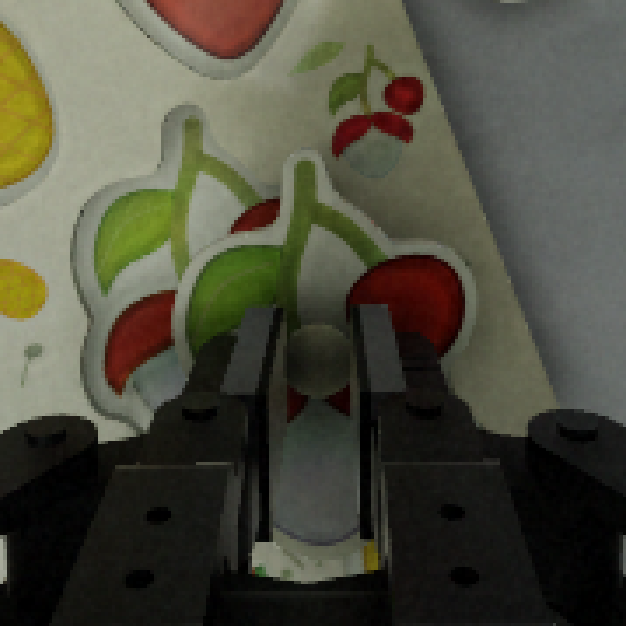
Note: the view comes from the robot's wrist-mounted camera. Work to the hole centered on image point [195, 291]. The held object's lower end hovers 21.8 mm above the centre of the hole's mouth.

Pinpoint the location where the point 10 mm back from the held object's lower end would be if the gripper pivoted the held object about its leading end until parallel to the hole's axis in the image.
(309, 374)
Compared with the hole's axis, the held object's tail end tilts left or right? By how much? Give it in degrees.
right, 0.2°
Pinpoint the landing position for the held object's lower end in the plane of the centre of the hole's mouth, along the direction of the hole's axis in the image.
(314, 318)
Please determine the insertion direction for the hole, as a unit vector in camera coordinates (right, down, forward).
[0.02, -0.08, 1.00]
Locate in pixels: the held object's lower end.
(311, 354)
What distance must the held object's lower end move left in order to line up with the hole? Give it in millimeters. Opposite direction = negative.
+26.1
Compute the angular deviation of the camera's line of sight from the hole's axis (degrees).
18.6°
